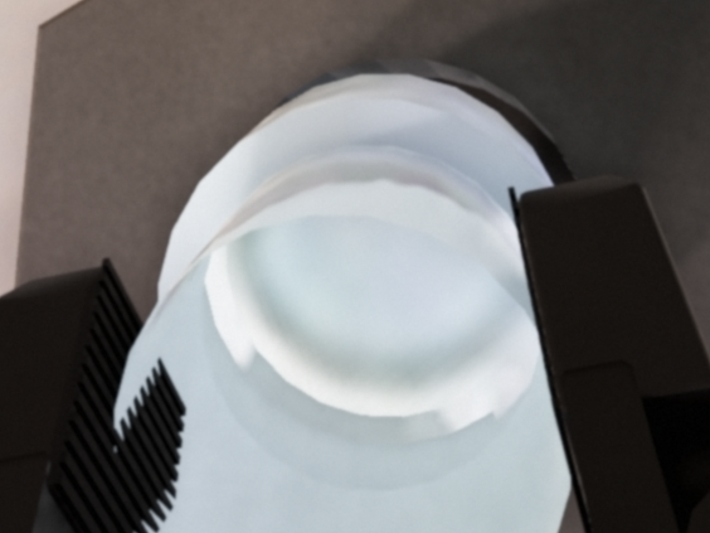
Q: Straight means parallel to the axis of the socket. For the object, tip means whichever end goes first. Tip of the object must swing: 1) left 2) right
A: 2
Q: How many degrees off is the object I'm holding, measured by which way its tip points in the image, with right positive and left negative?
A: -6°
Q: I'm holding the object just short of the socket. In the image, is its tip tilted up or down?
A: Up
